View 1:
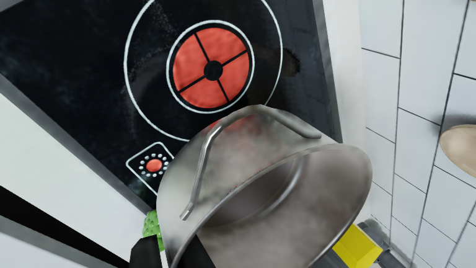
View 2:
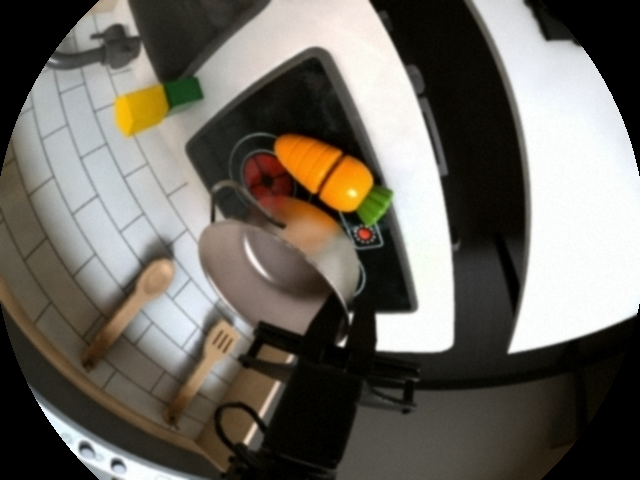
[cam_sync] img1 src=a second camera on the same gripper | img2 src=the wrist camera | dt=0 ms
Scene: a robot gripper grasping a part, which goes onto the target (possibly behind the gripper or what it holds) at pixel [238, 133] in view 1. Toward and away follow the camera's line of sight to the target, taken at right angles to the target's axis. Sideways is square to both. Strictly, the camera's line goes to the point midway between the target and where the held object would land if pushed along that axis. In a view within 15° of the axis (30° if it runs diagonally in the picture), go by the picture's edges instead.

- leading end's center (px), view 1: [238, 177]
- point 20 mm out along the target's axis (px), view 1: [250, 146]
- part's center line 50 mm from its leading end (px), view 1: [281, 238]
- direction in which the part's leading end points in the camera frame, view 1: [-0.46, -0.52, 0.72]
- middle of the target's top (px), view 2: [297, 228]
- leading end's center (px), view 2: [297, 254]
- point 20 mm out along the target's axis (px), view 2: [288, 240]
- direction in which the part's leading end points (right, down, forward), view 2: [0.38, -0.55, 0.74]
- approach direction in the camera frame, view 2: [0.36, -0.60, 0.71]
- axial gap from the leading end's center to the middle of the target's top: 40.2 mm
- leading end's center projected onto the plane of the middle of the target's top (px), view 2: [315, 226]
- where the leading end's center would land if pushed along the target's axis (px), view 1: [215, 146]
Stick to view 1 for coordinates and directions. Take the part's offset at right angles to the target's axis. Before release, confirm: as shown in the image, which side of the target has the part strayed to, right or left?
Left
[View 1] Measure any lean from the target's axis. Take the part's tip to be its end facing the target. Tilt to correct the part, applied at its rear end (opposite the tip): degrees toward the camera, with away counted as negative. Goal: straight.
3.7°
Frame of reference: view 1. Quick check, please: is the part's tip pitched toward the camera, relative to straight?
Yes
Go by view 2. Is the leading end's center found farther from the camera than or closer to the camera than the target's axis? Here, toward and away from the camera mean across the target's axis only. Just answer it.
closer
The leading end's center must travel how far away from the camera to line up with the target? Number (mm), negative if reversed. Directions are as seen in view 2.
16.3
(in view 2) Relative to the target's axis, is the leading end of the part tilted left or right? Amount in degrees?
right, 2.9°
